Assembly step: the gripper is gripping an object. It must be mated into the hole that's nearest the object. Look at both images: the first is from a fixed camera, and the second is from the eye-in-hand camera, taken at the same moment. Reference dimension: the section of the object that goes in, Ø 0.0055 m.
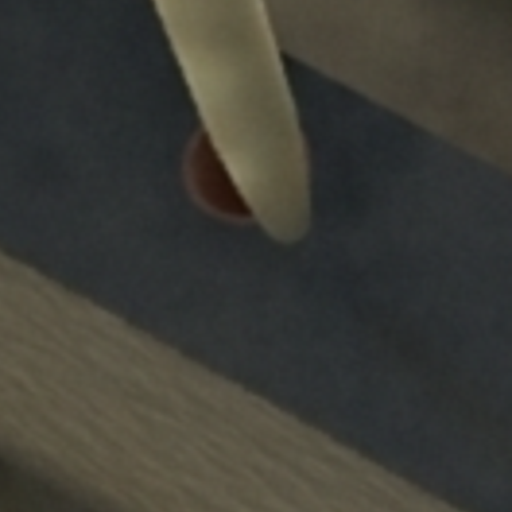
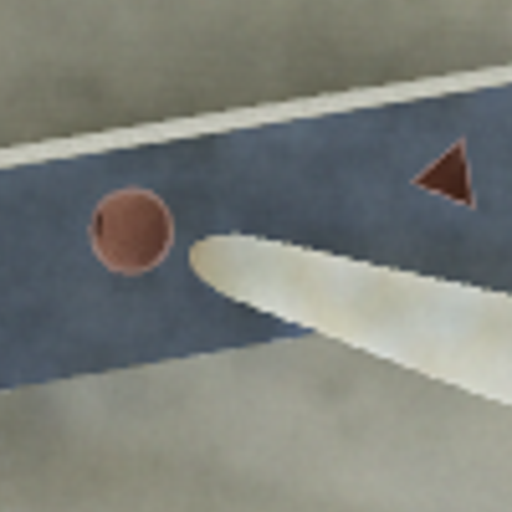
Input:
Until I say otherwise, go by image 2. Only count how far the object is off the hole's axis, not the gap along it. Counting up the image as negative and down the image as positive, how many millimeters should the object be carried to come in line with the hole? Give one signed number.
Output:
-2 mm
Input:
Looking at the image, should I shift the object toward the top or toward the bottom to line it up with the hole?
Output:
Shift it toward the top of the image.
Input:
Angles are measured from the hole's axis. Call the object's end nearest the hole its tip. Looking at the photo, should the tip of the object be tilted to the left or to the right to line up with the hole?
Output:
To the left.
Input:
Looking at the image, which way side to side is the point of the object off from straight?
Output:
Right
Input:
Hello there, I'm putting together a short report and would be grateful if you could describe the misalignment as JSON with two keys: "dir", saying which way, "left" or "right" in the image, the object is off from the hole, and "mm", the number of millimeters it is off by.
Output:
{"dir": "right", "mm": 6}
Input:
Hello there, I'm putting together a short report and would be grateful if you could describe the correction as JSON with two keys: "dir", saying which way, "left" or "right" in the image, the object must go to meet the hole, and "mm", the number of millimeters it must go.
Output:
{"dir": "left", "mm": 6}
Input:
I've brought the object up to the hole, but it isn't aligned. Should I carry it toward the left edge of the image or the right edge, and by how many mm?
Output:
The left edge, 6 mm
